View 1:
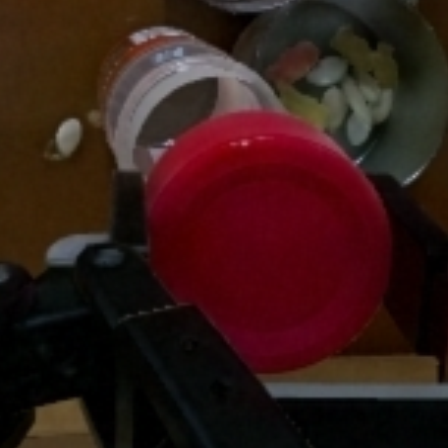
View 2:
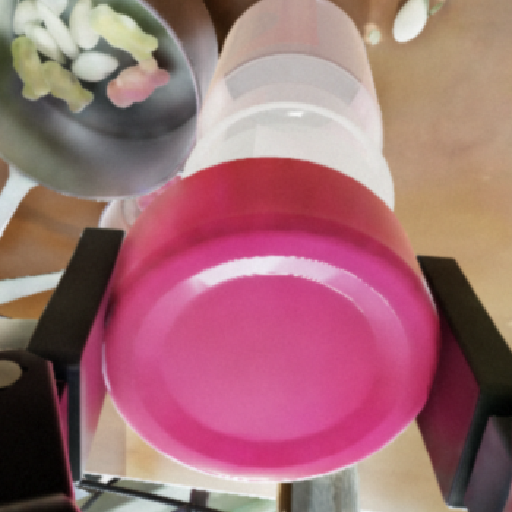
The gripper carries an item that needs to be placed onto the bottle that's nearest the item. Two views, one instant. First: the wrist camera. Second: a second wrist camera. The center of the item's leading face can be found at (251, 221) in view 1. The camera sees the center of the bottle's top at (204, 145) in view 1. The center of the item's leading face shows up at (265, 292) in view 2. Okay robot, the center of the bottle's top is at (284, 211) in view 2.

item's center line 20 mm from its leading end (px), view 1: (268, 261)
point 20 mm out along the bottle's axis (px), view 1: (219, 164)
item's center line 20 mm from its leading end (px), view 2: (270, 371)
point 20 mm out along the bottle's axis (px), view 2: (281, 261)
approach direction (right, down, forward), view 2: [0.10, -0.51, 0.85]
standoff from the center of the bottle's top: 41 mm
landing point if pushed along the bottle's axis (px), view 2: (275, 181)
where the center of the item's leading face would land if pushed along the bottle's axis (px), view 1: (215, 172)

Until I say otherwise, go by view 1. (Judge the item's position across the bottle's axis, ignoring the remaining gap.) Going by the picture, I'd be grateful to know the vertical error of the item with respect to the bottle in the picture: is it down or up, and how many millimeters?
Down, 8 mm

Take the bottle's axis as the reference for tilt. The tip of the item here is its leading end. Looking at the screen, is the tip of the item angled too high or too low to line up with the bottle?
Too high

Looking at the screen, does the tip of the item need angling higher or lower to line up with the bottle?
Lower

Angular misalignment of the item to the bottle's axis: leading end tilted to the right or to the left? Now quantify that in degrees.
right, 5°

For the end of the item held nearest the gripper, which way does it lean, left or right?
left

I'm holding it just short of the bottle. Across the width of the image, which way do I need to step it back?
To the left.

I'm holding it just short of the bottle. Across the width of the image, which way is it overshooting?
To the right.

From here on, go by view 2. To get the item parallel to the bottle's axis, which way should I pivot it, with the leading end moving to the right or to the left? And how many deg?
right, 5°

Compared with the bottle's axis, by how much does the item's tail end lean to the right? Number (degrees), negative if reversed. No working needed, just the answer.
+5
